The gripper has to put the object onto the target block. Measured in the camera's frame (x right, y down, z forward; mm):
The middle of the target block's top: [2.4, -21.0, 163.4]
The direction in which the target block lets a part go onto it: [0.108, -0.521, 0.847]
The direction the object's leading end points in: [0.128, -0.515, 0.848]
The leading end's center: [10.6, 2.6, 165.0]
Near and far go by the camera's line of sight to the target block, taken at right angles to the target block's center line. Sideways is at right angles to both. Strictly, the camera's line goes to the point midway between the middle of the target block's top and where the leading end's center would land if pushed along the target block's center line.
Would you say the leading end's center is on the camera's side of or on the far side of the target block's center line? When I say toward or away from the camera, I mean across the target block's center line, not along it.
far side

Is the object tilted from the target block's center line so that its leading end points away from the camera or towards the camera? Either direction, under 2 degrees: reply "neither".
neither

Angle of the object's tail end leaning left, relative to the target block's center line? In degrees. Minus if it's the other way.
1

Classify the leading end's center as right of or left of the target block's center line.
right
